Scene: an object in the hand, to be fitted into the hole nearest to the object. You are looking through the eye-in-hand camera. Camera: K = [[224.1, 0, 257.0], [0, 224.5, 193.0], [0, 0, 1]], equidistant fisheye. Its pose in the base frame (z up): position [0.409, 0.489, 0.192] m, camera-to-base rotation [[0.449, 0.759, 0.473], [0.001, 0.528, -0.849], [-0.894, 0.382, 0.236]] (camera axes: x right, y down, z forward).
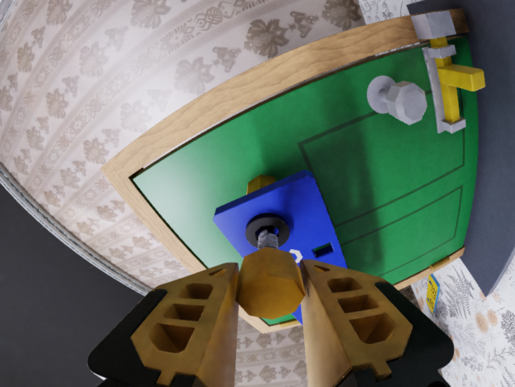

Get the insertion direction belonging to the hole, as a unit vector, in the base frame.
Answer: [0.00, -1.00, 0.00]
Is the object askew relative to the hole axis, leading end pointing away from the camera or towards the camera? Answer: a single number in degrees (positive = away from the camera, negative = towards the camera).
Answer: +12
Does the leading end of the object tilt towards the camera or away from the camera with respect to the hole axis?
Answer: Away
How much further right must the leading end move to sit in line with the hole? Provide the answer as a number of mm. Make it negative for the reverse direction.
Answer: 0
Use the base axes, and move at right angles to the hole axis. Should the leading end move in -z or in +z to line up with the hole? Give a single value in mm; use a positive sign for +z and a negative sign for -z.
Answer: 0
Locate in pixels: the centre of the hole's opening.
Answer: [267, 234]
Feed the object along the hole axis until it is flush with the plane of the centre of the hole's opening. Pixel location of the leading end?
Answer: [267, 234]
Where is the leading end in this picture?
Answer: [267, 236]
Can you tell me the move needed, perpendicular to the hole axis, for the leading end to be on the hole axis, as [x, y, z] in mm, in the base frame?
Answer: [0.3, 0.0, 0.0]
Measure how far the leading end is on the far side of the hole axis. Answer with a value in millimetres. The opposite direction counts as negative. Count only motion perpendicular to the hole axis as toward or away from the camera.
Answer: 0
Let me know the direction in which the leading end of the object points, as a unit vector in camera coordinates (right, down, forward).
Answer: [0.02, -0.34, 0.94]
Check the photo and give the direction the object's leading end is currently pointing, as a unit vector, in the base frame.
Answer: [0.19, -0.98, 0.08]
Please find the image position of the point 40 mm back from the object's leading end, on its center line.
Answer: [269, 290]
